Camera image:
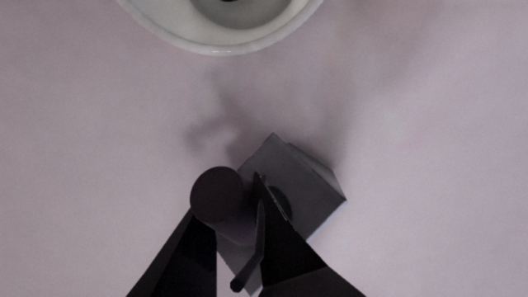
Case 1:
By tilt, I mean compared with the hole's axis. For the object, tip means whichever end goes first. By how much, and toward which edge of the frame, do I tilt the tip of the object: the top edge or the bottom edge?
12.1° toward the top edge
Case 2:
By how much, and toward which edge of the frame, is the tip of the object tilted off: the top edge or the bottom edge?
12.1° toward the bottom edge
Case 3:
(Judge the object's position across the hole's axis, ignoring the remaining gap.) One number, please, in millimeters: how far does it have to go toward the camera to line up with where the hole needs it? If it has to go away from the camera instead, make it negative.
+2.1 mm
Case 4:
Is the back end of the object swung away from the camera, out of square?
No
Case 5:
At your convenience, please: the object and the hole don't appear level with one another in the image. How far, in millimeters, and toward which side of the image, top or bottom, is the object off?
Toward the top, 1.5 mm
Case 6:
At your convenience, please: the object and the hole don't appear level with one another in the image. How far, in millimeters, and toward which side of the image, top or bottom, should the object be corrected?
Toward the bottom, 1.5 mm
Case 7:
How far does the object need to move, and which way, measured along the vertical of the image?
1.5 mm toward the bottom
